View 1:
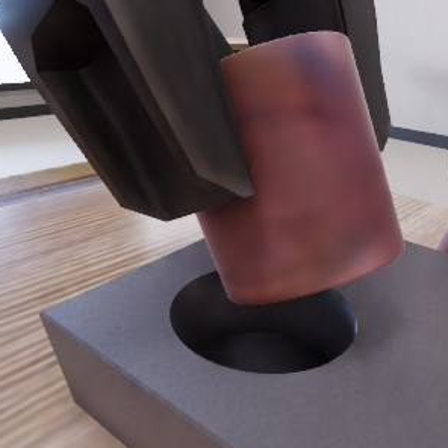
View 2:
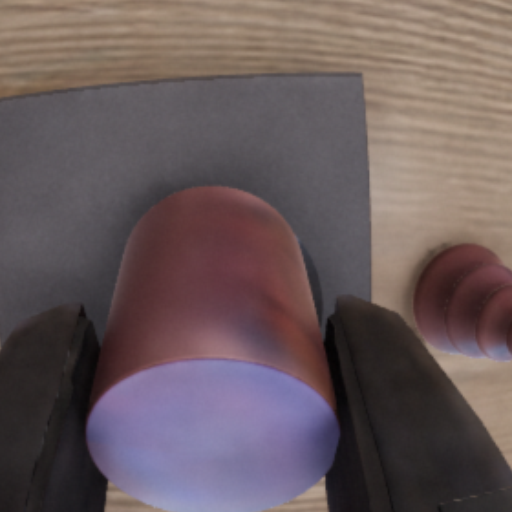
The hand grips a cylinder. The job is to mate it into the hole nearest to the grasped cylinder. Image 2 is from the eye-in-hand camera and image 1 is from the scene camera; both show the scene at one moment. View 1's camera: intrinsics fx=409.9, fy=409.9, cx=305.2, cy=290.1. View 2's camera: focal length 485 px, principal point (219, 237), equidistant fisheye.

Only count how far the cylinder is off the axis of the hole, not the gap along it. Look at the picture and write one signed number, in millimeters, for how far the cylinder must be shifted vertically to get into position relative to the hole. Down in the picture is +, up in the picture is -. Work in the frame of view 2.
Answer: +10 mm

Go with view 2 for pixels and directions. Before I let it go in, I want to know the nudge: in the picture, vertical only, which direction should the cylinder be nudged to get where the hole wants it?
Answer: Down

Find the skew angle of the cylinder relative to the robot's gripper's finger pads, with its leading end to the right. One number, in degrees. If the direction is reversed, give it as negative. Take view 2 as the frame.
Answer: 0

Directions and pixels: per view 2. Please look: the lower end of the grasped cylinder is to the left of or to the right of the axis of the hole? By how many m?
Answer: 0.005 m left

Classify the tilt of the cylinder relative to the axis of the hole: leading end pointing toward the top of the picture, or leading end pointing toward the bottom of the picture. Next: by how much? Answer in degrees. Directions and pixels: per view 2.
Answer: 26° up

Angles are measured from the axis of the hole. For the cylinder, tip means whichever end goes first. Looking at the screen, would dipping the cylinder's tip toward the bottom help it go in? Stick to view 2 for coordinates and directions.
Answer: Yes
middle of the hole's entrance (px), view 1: (262, 310)
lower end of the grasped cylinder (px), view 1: (313, 273)
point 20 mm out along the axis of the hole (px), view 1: (259, 233)
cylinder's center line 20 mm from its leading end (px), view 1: (284, 182)
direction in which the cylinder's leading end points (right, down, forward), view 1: [0.30, 0.92, 0.25]
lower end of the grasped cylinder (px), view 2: (213, 278)
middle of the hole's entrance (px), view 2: (236, 312)
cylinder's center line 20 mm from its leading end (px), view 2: (212, 352)
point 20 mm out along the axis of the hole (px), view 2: (243, 341)
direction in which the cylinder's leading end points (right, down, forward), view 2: [0.00, -0.54, 0.84]
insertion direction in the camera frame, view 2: [-0.03, -0.13, 0.99]
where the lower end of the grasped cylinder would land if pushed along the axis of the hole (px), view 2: (212, 267)
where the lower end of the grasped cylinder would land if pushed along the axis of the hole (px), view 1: (311, 317)
